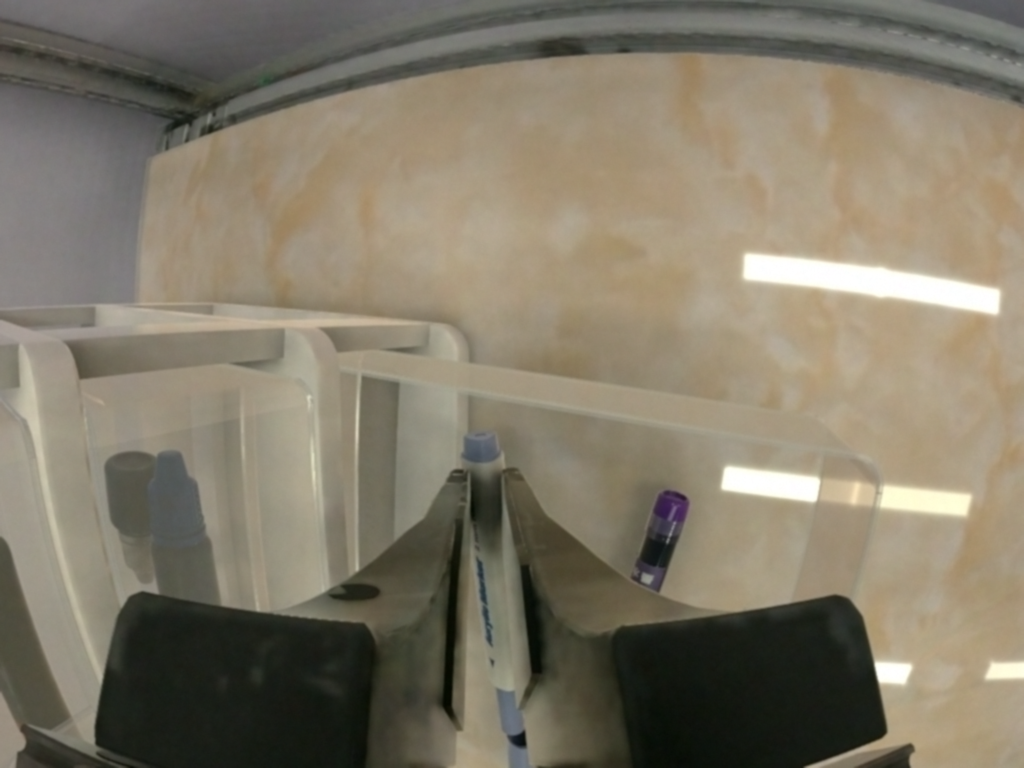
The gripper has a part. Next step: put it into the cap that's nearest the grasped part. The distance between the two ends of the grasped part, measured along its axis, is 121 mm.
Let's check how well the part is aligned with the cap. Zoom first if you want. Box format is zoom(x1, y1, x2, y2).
zoom(440, 628, 580, 768)
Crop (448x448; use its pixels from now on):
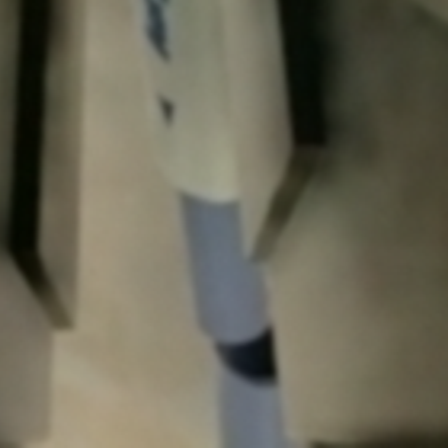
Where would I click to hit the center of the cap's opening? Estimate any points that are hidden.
(264, 351)
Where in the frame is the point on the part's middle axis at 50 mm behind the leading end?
(197, 18)
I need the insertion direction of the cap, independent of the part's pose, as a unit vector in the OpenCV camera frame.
[0.02, 0.99, 0.11]
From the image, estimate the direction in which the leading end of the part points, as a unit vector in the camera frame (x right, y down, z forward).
[0.08, 0.98, 0.20]
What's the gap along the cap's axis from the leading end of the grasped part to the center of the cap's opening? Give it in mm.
9.7 mm
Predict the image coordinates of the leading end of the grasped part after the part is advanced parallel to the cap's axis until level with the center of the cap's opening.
(235, 367)
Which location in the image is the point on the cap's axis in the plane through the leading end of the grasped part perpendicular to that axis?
(263, 299)
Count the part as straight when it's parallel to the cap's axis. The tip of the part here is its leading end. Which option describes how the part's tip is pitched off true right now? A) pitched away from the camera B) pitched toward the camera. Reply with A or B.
A
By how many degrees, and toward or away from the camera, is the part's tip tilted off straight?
5 degrees, away from the camera.
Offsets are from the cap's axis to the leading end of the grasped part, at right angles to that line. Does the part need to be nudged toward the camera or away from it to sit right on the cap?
Away from it
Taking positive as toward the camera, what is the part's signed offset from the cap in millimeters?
+2.9 mm
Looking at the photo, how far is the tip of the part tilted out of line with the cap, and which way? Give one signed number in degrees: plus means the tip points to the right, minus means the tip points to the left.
3°
